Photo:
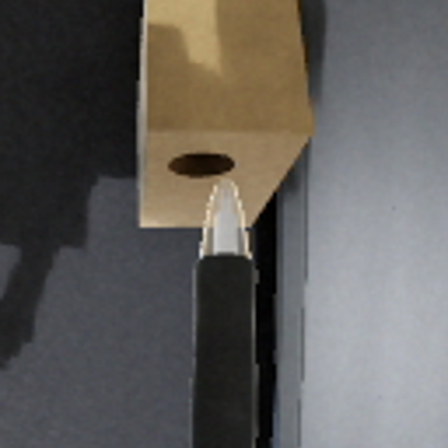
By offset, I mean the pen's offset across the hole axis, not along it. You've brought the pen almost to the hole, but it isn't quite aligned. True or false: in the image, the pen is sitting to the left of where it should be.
False

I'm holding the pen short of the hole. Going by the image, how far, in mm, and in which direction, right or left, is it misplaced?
4.4 mm, right

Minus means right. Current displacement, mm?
-4.4 mm

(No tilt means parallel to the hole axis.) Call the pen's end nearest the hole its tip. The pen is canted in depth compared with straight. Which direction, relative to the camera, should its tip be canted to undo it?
Toward the camera

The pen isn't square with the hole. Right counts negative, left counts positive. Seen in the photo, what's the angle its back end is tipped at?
2°
